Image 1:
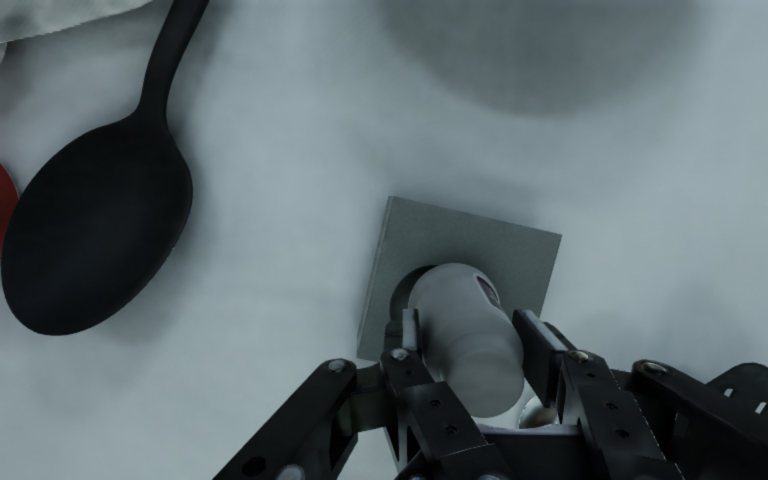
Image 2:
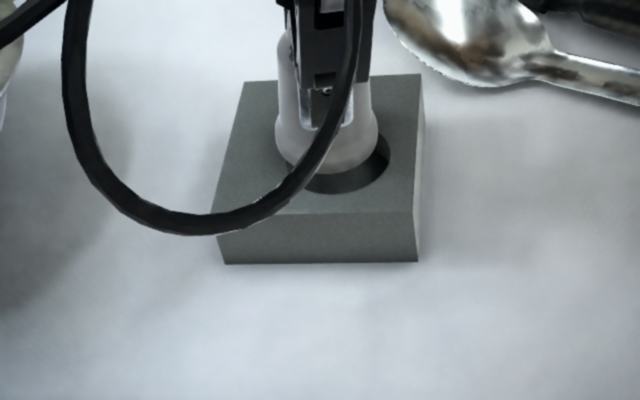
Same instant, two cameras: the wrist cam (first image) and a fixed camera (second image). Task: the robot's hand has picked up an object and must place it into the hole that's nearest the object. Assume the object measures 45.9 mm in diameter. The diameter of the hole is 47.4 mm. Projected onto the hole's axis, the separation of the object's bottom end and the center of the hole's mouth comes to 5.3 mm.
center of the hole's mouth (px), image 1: x=433, y=308
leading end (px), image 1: x=452, y=305
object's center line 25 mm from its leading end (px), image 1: x=460, y=325
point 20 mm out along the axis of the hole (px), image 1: x=441, y=321
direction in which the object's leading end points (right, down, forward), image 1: [0.03, -0.20, 0.98]
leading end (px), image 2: x=326, y=137
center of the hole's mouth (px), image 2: x=337, y=157
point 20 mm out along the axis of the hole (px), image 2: x=331, y=123
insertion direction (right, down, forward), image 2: [0.14, 0.70, 0.70]
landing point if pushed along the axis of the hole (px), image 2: x=328, y=146
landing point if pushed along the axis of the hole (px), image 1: x=449, y=302

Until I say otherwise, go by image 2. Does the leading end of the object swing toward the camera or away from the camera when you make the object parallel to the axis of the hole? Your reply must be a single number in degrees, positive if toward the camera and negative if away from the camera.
6

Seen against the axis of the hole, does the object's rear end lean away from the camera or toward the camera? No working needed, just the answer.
toward

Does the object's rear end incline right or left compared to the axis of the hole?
right

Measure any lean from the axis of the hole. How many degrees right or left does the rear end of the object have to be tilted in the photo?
5° left.

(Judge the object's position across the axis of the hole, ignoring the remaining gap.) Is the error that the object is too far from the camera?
Yes

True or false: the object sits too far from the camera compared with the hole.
True
